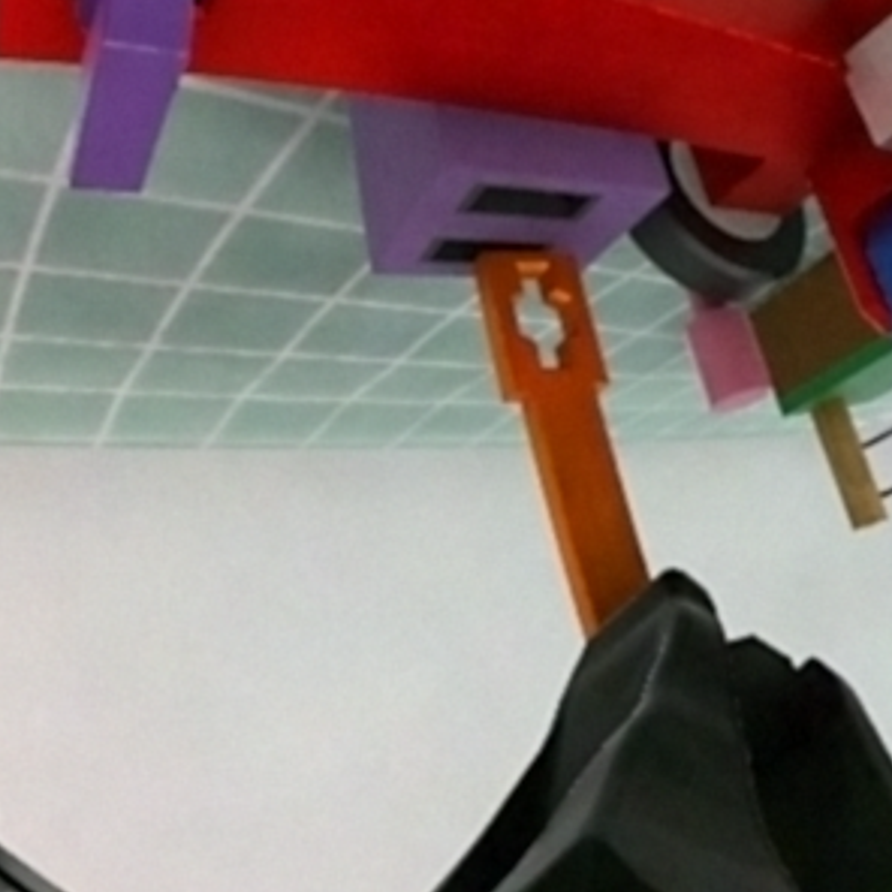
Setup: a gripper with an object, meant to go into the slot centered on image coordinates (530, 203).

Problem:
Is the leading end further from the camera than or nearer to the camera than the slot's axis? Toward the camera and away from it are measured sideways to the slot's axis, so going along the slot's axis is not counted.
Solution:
further

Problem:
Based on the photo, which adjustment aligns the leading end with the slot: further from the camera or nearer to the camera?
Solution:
nearer

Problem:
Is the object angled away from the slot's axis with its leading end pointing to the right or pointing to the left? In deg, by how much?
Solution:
right, 1°

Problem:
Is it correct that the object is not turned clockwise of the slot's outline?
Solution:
Yes

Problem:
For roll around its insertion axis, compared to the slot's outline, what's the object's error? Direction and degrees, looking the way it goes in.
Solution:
Counterclockwise 5°

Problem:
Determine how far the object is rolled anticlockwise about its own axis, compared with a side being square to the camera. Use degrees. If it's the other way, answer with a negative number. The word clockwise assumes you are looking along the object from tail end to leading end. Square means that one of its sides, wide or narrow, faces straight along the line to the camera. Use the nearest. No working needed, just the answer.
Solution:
-30
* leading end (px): (524, 258)
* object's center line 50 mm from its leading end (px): (598, 544)
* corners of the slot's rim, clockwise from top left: (485, 185), (593, 196), (570, 219), (465, 211)
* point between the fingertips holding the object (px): (718, 662)
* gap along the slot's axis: 2.9 mm
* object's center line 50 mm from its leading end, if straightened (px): (604, 542)
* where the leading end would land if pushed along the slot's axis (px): (520, 244)
